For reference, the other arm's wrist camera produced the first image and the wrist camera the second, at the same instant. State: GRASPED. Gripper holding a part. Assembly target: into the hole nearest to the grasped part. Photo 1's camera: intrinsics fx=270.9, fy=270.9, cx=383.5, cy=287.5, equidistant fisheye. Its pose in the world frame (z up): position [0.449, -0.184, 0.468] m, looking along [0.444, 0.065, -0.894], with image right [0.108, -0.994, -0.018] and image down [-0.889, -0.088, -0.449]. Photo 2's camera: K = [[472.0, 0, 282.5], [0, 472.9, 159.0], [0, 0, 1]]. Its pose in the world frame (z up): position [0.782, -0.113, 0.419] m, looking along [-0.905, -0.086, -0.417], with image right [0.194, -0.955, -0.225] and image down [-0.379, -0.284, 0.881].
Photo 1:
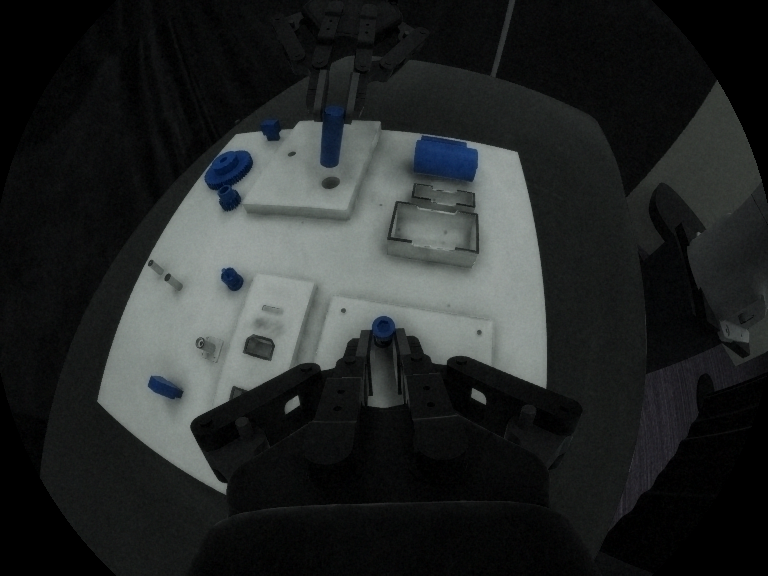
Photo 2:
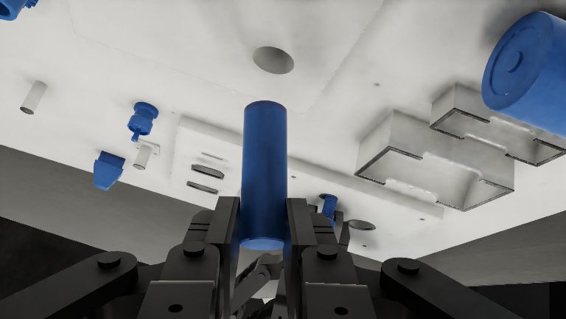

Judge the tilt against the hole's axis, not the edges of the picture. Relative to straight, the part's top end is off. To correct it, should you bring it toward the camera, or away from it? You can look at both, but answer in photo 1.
away

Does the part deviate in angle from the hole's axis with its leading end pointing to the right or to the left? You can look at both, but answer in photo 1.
left
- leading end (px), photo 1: (329, 162)
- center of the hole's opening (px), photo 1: (330, 182)
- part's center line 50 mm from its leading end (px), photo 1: (334, 110)
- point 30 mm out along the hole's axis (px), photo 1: (324, 155)
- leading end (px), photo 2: (265, 110)
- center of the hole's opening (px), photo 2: (273, 61)
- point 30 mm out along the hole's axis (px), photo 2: (254, 126)
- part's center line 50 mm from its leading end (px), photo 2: (262, 244)
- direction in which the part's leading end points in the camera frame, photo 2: [0.00, -0.92, 0.40]
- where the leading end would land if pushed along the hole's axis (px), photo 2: (279, 62)
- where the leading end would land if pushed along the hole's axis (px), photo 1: (333, 182)
